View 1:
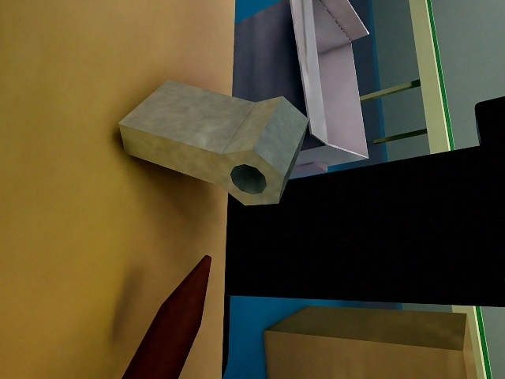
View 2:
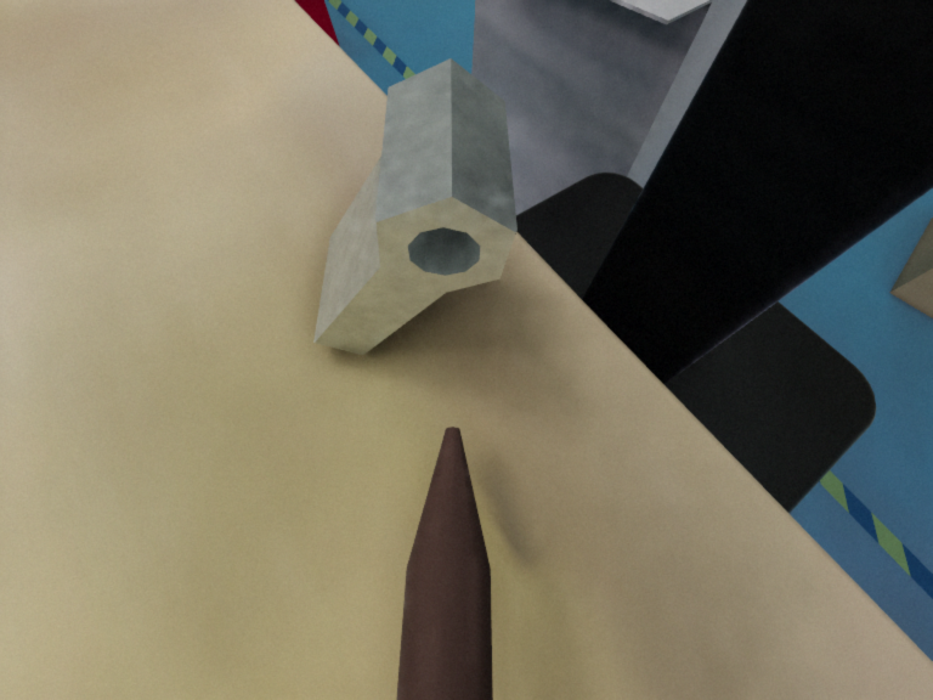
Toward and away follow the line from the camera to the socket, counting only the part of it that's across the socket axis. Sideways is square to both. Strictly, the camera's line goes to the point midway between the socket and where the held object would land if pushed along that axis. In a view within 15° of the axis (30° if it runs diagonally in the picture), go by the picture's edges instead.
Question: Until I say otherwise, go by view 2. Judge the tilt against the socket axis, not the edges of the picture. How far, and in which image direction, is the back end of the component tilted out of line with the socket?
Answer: 2.0° to the left
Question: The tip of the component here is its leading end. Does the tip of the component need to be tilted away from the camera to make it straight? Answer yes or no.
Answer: no
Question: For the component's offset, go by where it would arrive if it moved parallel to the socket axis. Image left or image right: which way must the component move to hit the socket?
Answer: Image left
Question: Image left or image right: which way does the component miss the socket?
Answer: Image right
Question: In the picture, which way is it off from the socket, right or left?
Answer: right
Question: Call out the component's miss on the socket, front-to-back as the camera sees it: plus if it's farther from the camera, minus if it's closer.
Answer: +1 mm
